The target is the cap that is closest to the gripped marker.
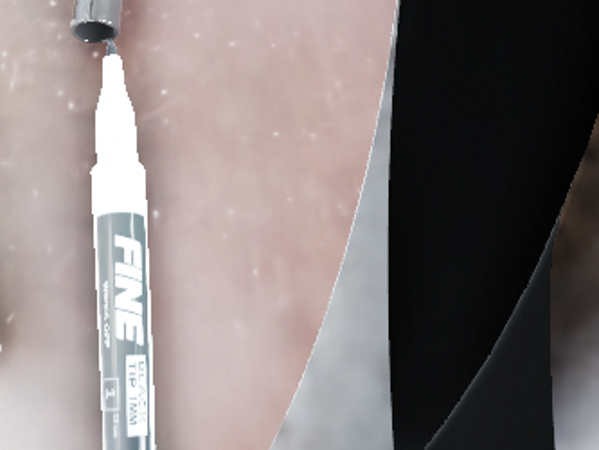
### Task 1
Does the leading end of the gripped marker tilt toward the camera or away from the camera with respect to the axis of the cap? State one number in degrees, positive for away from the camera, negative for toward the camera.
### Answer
4.5
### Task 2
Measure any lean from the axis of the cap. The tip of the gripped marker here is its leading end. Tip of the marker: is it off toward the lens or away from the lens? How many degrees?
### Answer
Away from the lens, 4.5°
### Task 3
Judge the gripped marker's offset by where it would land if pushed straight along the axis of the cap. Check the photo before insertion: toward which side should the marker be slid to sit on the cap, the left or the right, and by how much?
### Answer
The left, 4 mm
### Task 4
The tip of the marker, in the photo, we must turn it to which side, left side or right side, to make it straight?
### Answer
right
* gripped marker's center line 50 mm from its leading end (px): [121, 244]
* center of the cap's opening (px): [94, 32]
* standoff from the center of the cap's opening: 2 mm
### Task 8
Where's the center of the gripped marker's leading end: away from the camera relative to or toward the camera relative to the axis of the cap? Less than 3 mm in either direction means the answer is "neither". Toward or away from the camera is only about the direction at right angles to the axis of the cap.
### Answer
neither
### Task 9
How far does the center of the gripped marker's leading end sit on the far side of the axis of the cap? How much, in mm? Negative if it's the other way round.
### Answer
0
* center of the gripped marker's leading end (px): [111, 41]
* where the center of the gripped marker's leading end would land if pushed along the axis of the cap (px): [111, 33]
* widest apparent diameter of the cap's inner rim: 40 px
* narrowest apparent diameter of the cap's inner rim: 20 px
